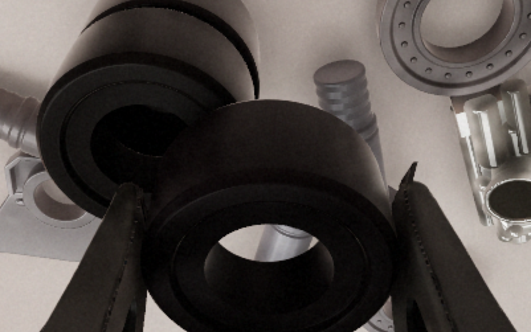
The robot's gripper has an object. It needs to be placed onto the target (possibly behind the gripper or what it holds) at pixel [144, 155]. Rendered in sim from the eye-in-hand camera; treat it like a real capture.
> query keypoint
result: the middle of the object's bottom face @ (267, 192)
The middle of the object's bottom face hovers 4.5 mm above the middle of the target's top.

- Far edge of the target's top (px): (141, 233)
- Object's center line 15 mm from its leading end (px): (268, 244)
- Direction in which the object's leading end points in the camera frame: [0.04, -0.59, 0.81]
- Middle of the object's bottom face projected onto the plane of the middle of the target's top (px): (267, 178)

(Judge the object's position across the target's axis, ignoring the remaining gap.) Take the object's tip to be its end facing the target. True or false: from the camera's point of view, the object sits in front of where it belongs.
False

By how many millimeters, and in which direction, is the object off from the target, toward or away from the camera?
2.5 mm away from the camera

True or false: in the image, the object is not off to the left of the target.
True
